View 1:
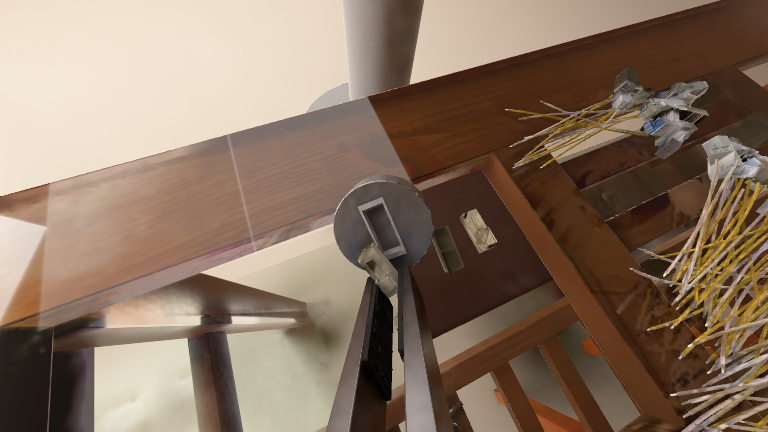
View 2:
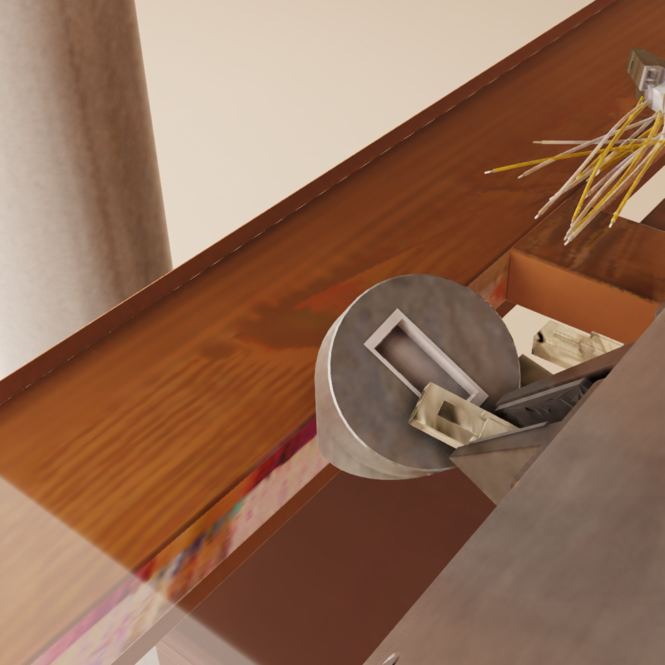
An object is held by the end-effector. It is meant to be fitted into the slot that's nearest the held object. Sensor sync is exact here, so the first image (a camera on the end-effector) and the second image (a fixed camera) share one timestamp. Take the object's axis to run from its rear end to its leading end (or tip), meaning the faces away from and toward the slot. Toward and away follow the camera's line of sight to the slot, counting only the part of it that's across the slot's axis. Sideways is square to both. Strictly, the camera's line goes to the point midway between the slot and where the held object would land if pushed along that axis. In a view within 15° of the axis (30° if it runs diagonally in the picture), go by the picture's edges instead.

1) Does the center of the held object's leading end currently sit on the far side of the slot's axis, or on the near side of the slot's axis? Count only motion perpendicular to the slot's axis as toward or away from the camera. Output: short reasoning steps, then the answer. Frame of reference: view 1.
View 1: leading end at [382, 266], slot at [382, 230]
View 2: leading end at [462, 429], slot at [426, 370]
Let g be the gap along the axis, d the offset away from view 1's camera, and s the offset to the right in view 1
s ≈ 2.3 mm
In view 1 it looks 19.5 mm out along the axis: 0.37 g + 0.93 d - 0.02 s = 19.5
In view 2 it looks -0.1 mm out along the axis: 0.34 g - 0.24 d + 0.91 s = -0.1
Solving: g = 6.5 mm, d = 18.4 mm
=> far side
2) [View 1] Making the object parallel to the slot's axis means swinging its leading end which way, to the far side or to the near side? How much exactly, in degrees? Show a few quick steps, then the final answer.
If it were straight, the object would be seen about 30° from end-on
It's seen about 26° from end-on
Its rear end leans 30 - 26 = 4° to the near side, so its leading end points to the far side
=> near side, 4°
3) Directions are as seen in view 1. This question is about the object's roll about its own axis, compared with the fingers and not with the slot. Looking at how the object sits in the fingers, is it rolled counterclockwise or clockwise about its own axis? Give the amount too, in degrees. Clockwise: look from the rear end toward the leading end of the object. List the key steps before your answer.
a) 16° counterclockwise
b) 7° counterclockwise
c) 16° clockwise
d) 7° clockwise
Across its leading end, its midline runs from [365, 247] to [397, 285]
Square in the fingers, that would run from [372, 244] to [391, 288]
So it's rolled about 16° counterclockwise
=> a
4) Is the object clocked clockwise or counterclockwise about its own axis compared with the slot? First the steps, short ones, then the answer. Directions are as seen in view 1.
Across its leading end, its midline runs from [365, 247] to [397, 285]
Matched to the slot, that would run from [371, 244] to [391, 288]
So it's rolled about 16° counterclockwise
=> counterclockwise
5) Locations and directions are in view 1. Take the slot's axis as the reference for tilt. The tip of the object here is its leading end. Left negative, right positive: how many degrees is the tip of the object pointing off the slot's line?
3°
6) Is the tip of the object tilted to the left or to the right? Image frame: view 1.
The tip is tilted to the right.
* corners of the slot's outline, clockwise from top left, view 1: [361, 210], [382, 202], [402, 249], [383, 256]
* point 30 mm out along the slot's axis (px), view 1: [378, 256]
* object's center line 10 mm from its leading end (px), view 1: [380, 275]
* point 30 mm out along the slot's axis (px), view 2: [462, 348]
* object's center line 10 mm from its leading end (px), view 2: [472, 422]
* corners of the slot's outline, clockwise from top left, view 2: [402, 318], [478, 391], [451, 422], [374, 348]
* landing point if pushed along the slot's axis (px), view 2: [454, 432]
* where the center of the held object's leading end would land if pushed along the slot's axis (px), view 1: [382, 261]
